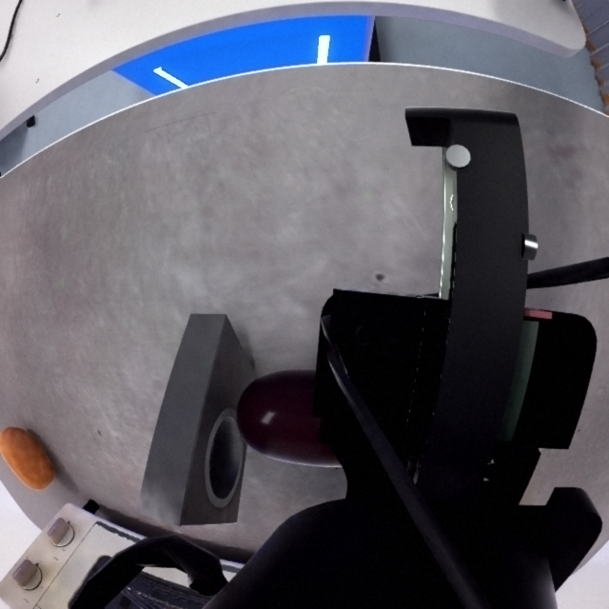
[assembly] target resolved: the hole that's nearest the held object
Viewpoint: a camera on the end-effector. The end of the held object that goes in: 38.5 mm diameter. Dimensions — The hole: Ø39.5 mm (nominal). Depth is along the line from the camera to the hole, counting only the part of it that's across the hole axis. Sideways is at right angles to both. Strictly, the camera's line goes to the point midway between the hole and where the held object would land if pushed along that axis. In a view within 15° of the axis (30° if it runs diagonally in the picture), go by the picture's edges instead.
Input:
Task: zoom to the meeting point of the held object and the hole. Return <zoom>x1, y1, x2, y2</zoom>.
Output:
<zoom>110, 250, 380, 520</zoom>
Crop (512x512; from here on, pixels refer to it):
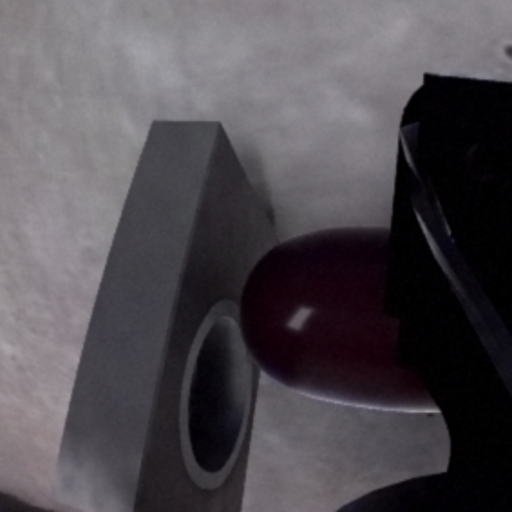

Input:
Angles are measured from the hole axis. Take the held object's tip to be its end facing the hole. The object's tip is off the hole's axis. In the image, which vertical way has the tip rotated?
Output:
Up
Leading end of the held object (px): (244, 302)
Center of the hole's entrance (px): (221, 395)
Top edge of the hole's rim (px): (228, 316)
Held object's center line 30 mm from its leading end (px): (367, 320)
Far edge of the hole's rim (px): (246, 392)
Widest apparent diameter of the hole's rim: 158 px
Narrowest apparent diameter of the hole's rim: 57 px
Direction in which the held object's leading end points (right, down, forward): [-0.99, -0.08, 0.14]
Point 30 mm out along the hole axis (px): (345, 409)
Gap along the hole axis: 4.1 mm
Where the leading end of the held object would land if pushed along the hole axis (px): (228, 300)
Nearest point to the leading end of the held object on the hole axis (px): (237, 397)
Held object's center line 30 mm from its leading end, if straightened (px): (368, 310)
